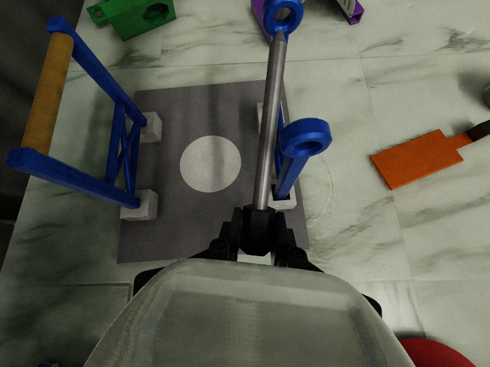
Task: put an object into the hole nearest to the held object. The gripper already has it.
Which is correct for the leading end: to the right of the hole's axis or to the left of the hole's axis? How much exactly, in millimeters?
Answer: Left, 3.4 mm
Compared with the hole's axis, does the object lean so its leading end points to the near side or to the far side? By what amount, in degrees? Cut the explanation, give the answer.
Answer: Near side, 22°
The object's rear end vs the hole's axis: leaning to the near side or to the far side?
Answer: Far side
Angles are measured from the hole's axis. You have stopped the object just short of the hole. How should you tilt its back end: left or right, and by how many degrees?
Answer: Right, 17°
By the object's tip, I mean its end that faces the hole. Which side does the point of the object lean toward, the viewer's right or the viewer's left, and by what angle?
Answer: The viewer's right, 17°
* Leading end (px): [280, 30]
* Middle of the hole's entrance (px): [283, 20]
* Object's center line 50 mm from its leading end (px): [271, 106]
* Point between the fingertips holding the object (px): [256, 224]
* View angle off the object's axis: 62°
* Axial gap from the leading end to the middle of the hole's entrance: 9.0 mm
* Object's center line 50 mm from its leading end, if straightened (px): [289, 90]
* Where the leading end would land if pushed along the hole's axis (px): [278, 21]
